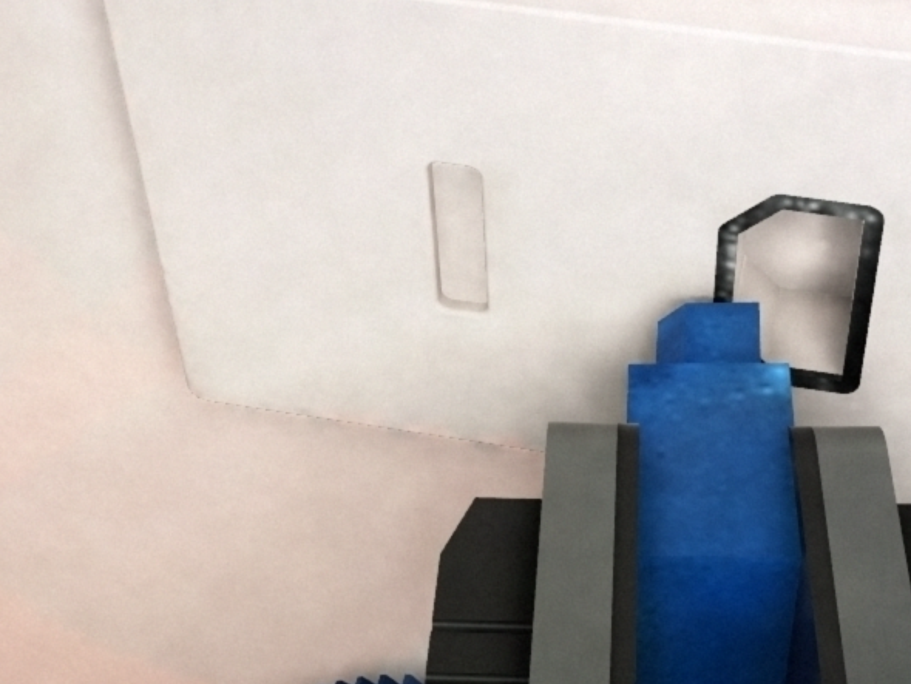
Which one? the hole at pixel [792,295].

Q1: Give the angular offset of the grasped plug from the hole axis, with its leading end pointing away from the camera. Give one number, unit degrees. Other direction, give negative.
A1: 1
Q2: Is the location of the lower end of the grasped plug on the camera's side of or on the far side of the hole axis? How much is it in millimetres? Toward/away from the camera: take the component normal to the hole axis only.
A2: Far side, 8.2 mm
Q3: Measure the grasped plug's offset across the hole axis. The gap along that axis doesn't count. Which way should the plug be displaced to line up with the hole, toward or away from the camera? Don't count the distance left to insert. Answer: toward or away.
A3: toward
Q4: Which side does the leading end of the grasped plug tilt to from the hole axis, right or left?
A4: Left
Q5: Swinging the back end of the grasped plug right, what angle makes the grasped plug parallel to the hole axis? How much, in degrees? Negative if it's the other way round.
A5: -10
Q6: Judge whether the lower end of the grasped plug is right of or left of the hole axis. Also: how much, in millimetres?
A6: Left, 6.0 mm
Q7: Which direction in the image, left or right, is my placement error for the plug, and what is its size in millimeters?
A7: Left, 6.0 mm
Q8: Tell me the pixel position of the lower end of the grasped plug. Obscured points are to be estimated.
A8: (704, 372)
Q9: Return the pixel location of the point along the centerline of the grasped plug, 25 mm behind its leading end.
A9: (712, 630)
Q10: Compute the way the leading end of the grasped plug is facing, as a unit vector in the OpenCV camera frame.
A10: [0.00, -0.65, 0.76]
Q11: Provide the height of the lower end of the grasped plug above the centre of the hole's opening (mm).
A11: 2.6 mm
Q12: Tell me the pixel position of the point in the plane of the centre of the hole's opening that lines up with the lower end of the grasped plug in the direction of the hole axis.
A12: (708, 350)
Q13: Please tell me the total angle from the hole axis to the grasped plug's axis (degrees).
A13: 10°
